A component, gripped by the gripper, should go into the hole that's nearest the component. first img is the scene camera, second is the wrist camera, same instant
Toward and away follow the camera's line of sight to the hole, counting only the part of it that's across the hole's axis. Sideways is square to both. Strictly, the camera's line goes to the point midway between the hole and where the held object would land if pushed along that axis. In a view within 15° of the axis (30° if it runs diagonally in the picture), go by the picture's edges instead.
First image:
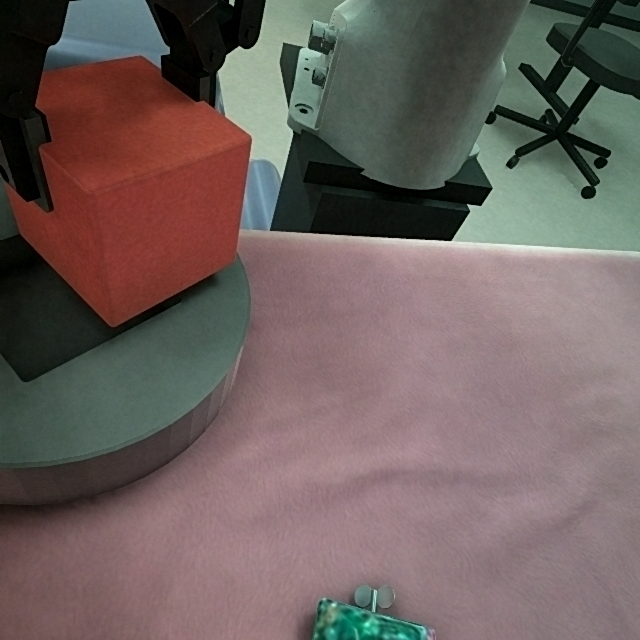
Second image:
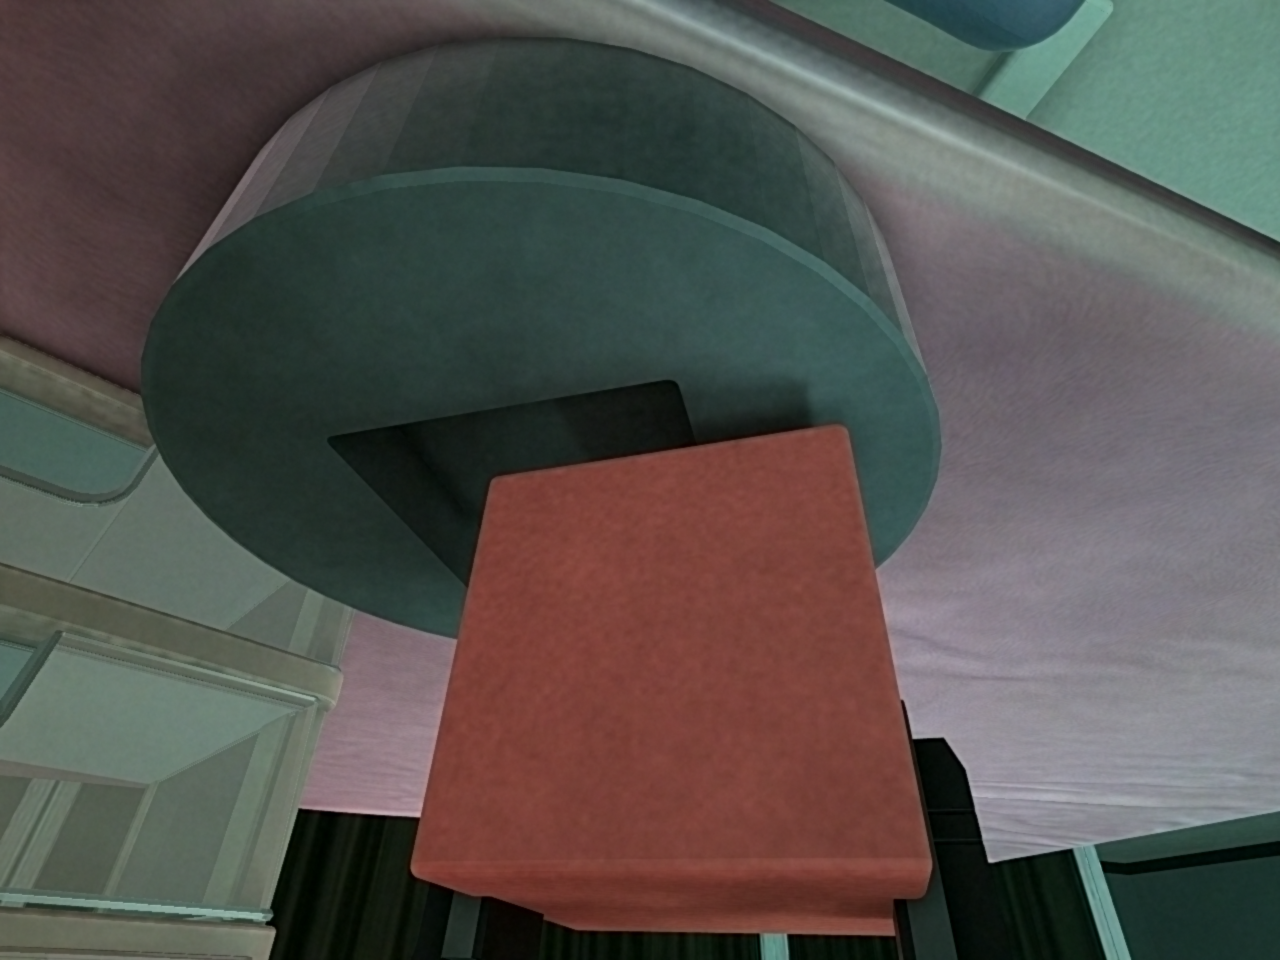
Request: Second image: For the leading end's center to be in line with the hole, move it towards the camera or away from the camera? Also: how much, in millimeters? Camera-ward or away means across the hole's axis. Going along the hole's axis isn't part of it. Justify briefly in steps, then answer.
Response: The second image: leading end at [695, 546], hole at [555, 514]
The first image: leading end at [132, 249], hole at [63, 283]
Let g be the gap along the axis, d the offset away from the second image's camera, and s the offset to the right in the second image
s ≈ 32.5 mm
In the second image it looks 3.9 mm out along the axis: 0.84 g + 0.54 d - 0.06 s = 3.9
In the first image it looks 11.6 mm out along the axis: 0.66 g - 0.74 d + 0.07 s = 11.6
Solving: g = 9.6 mm, d = -4.1 mm
Answer: 4.1 mm away

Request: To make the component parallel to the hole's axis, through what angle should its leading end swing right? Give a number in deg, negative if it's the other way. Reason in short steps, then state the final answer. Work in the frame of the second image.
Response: Leading end at [695, 546]
50 mm back along its center line: [698, 781]
If it were straight, that would be at [702, 783]
The difference has a component of 4.8 px left
At about 5.49 px/mm, that's 4.8 / 5.49 = 0.9 mm
Its tail end leans asin(0.9 / 50) = 1° that way, so its leading end points right
Answer: -1

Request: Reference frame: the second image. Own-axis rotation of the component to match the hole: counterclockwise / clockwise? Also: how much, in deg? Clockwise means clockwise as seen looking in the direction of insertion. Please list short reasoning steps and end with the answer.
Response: Across its leading end, its midline runs from [552, 563] to [854, 527]
Matched to the hole, that would run from [551, 562] to [854, 529]
So it's rolled about 1° counterclockwise
Answer: 1° clockwise

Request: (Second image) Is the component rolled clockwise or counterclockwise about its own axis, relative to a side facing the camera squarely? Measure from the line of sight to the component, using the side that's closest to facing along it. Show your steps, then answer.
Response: Across its leading end, its midline runs from [552, 563] to [854, 527]
Square to the camera, that would run from [543, 547] to [852, 545]
So it's rolled about 12° counterclockwise
Answer: counterclockwise

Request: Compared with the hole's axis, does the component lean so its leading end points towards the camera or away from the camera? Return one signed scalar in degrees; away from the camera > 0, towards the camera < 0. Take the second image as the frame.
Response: 2
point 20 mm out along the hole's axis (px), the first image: [57, 252]
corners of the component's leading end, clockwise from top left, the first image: [18, 235], [147, 186], [236, 262], [113, 331]
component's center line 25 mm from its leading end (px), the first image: [129, 208]
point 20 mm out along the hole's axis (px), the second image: [547, 590]
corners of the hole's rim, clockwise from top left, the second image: [320, 437], [676, 377], [736, 574], [479, 600]
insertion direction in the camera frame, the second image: [0.02, -0.81, 0.59]
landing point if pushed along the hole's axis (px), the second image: [694, 510]
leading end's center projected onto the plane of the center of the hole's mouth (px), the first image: [133, 263]

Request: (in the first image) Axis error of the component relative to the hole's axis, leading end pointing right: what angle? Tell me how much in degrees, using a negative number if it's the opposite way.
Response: 1
